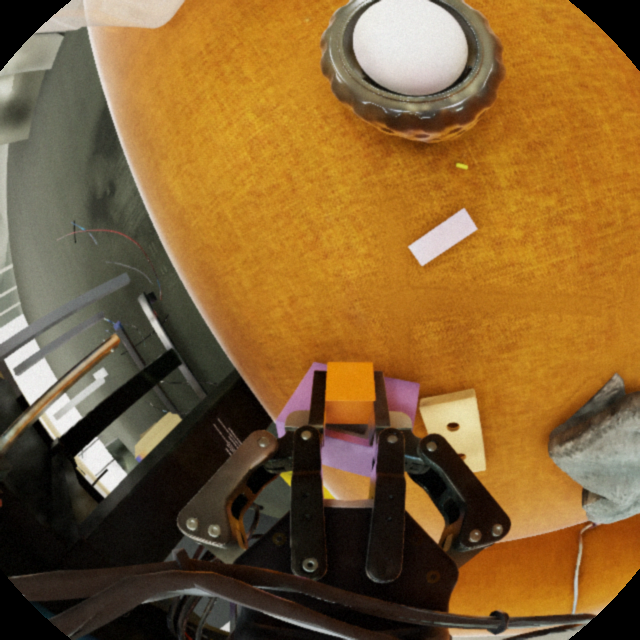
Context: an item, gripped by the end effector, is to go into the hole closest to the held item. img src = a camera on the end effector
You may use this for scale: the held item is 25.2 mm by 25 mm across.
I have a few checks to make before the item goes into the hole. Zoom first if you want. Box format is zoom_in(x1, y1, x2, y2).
zoom_in(280, 340, 400, 460)
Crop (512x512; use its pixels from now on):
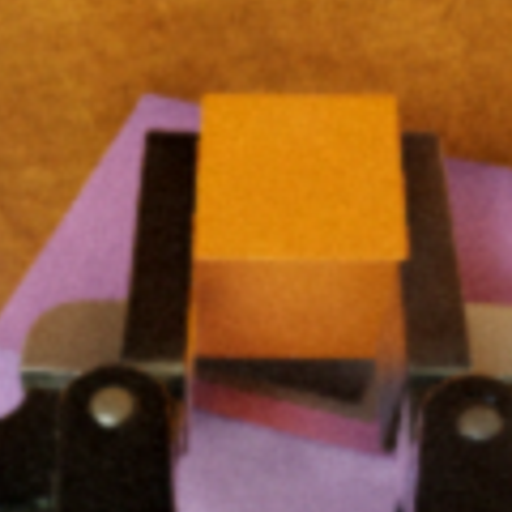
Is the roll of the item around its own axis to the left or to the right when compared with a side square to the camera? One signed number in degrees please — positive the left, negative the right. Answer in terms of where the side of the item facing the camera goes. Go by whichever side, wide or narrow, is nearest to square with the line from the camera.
-4
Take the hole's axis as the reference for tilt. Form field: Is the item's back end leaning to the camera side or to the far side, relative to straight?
The back end leans 12° to the camera side.
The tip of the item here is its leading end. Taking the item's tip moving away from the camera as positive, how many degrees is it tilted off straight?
12°
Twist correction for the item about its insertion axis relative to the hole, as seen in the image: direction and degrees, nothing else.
clockwise 17°
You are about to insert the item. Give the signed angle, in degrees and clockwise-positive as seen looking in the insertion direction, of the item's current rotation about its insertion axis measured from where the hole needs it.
-17°
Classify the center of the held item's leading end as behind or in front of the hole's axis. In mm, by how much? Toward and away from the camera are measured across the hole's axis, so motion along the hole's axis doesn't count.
0.4 mm behind
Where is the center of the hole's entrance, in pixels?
(289, 306)
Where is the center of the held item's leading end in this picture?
(292, 279)
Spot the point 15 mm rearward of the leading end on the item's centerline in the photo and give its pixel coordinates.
(297, 219)
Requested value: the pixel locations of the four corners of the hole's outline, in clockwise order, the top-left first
(228, 219), (407, 260), (360, 405), (160, 353)
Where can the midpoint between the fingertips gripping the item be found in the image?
(296, 182)
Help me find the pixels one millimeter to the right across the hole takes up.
7.1
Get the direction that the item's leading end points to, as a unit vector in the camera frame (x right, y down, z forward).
[0.04, 0.75, 0.66]
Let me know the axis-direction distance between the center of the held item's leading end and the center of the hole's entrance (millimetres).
5.4
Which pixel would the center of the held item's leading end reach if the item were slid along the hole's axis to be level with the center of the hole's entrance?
(290, 304)
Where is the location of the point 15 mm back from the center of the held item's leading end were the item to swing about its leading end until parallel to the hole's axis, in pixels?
(297, 201)
